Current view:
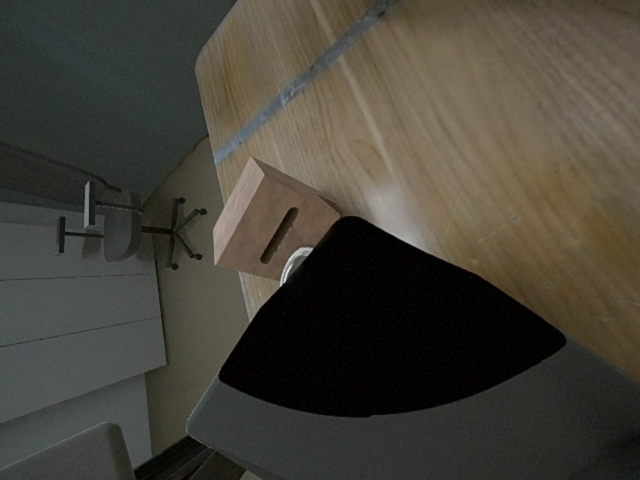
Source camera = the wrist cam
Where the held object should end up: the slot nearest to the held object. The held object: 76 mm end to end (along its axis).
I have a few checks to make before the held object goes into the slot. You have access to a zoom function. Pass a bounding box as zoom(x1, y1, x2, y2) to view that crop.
zoom(240, 180, 350, 290)
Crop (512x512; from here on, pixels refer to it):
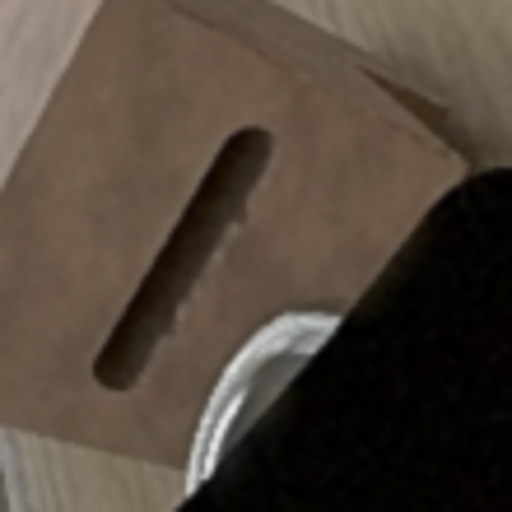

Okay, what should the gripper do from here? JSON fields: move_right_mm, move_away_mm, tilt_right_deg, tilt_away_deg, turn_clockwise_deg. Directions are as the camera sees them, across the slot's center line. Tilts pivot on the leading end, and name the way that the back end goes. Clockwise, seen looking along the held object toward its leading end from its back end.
{"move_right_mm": -0.4, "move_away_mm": -4.4, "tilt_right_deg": -3, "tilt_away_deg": -7, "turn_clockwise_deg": 0}

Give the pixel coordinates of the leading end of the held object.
(242, 365)

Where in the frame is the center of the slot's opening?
(185, 264)

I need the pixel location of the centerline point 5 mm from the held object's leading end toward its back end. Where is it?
(258, 391)

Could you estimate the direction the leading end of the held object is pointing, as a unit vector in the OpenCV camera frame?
[-0.47, -0.56, 0.68]

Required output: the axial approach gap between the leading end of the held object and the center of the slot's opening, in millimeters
19 mm

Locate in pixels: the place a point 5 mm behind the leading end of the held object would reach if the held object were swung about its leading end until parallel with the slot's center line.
(254, 389)

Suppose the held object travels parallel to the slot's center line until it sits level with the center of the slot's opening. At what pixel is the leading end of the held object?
(200, 287)
